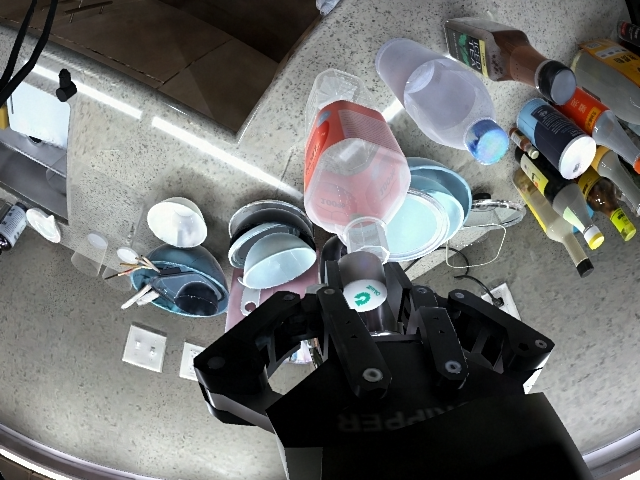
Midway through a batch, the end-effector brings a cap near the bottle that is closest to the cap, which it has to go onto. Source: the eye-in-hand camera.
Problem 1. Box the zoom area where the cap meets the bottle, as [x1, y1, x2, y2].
[300, 230, 410, 340]
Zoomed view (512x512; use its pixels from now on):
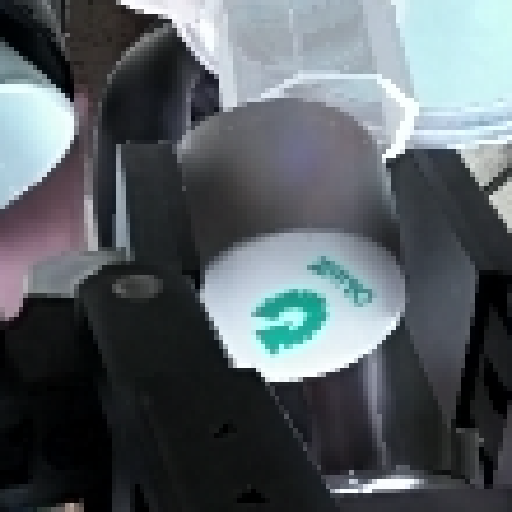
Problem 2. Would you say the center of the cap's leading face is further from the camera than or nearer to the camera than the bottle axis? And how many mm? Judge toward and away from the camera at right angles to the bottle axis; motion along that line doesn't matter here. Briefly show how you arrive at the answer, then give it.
Leading end at [272, 188], bottle at [322, 131]
Gap along the axis ≈ 6.6 mm
Pushed straight on, it lands at [266, 150]
Its miss has a component of 9.8 px further from the camera
Scale that way ≈ 4.06 px/mm
Offset = 9.8 / 4.06 = 2.4 mm
Answer: Further, 2.4 mm
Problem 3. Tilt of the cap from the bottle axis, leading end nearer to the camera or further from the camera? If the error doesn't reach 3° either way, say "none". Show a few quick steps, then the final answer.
Leading end at [272, 188]
20 mm back along its center line: [288, 291]
If it were straight, that would be at [289, 312]
The difference has a component of 16.9 px nearer to the camera
At about 3.62 px/mm, that's 16.9 / 3.62 = 4.7 mm
Its tail end leans asin(4.7 / 20) = 14° that way, so its leading end points further from the camera
Answer: Further
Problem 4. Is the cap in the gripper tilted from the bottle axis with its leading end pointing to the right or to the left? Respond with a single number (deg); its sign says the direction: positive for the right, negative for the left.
-1
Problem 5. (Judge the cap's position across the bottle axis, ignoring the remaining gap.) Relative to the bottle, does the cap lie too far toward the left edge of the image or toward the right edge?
It lies too far toward the left edge.
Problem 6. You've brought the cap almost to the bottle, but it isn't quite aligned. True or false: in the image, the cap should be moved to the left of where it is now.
False
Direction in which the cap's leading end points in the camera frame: [0.00, -0.59, 0.81]
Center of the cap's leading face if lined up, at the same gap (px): [328, 169]
